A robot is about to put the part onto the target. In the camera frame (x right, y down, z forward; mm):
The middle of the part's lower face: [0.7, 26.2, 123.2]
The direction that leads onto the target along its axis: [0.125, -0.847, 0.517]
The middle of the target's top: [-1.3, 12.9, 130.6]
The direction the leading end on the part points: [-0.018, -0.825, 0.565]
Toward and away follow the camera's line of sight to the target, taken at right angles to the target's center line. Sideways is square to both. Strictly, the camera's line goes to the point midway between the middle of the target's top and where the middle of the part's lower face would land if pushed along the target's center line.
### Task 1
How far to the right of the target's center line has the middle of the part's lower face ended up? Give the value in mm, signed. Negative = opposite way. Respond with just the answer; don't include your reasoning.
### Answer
+3.9
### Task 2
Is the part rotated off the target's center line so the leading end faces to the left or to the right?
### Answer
left
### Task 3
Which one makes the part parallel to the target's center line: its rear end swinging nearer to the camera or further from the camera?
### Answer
further
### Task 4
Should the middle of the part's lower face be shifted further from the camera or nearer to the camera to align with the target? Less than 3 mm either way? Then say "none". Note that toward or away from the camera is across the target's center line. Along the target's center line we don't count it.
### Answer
none
